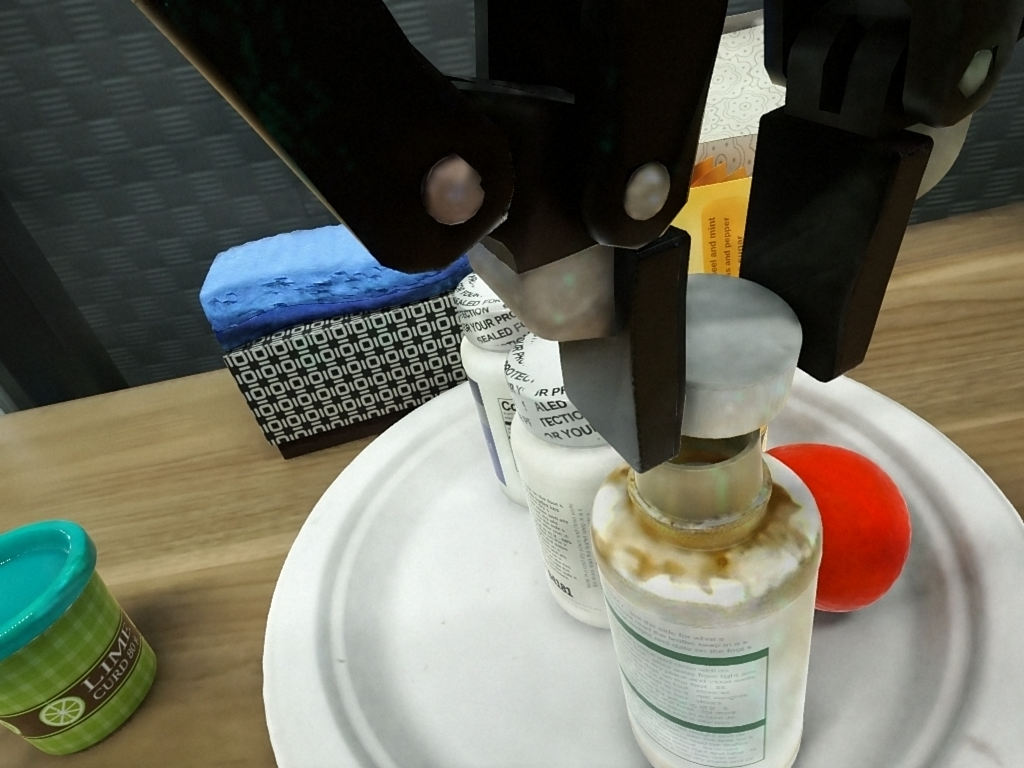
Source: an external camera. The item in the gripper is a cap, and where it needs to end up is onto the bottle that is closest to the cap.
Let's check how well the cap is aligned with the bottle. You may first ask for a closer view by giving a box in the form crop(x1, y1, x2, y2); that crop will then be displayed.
crop(590, 270, 840, 520)
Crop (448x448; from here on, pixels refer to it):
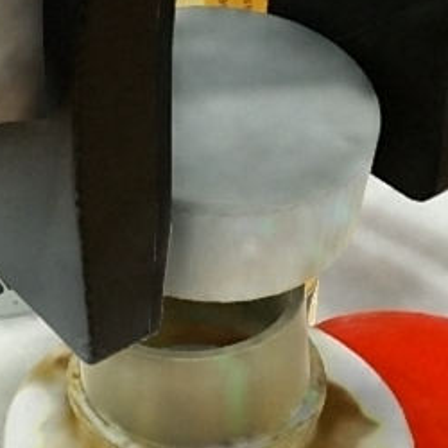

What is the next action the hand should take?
Tilt the cap's rear end 8 deg left and 11 deg farther from the camera, pivoting on its leading end. Move the cap 1.5 mm left and 0.7 mm closer to the camera. Then slide it straight on.
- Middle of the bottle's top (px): (186, 282)
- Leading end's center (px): (198, 189)
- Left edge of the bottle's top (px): (73, 285)
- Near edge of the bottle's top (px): (189, 359)
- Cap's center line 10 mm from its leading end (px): (211, 106)
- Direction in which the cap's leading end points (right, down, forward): [0.11, 0.70, 0.71]
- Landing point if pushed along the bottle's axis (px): (202, 277)
